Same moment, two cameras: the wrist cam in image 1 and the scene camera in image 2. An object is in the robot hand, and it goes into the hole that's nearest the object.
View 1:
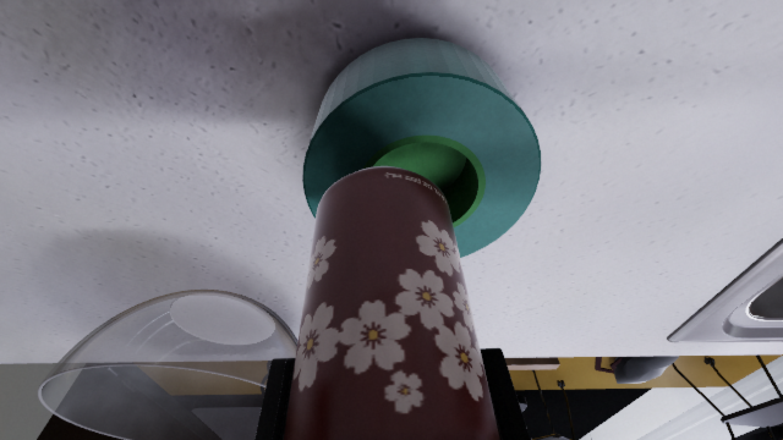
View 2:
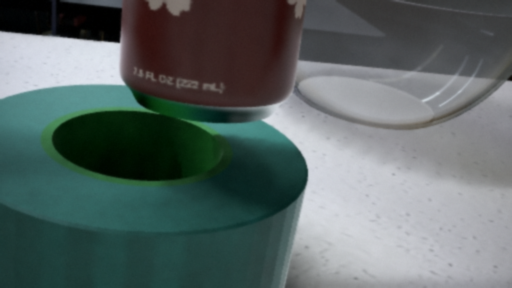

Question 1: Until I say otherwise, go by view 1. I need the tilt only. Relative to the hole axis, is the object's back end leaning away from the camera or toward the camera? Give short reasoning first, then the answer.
If it were straight, the object would be seen about 40° from end-on
It's seen about 46° from end-on
Its back end leans 46 - 40 = 6° away from the camera, so its leading end points toward the camera
Final answer: Away
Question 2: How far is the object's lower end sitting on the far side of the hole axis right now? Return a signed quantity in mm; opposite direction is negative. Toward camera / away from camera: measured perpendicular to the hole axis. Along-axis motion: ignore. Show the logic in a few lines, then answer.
View 1: leading end at (382, 205), hole at (421, 192)
View 2: leading end at (205, 103), hole at (139, 141)
Let g be the gap along the axis, d the offset away from view 1's camera, and s the offset to the right in view 1
s ≈ -18.7 mm
In view 1 it looks 3.1 mm out along the axis: 0.63 g + 0.78 d + 0.07 s = 3.1
In view 2 it looks 14.8 mm out along the axis: 0.91 g + 0.4 d - 0.08 s = 14.8
Solving: g = 18.8 mm, d = -9.5 mm
Final answer: -9.5
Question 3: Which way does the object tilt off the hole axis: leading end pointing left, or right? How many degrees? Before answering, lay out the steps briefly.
Leading end at (382, 205)
50 mm back along its center line: (386, 306)
If it were straight, that would be at (383, 299)
The difference has a component of 2.1 px right
At about 2.86 px/mm, that's 2.1 / 2.86 = 0.7 mm
Its back end leans asin(0.7 / 50) = 1° that way, so its leading end points left
Final answer: Left, 1 degree
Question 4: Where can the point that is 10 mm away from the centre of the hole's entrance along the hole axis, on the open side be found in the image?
(422, 205)
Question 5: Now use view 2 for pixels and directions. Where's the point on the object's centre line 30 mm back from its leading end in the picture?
(213, 12)
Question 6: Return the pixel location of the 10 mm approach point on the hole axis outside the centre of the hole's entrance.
(142, 115)
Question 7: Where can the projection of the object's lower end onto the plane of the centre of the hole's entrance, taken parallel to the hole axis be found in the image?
(198, 154)
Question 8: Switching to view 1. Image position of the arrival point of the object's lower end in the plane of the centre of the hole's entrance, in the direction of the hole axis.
(382, 180)
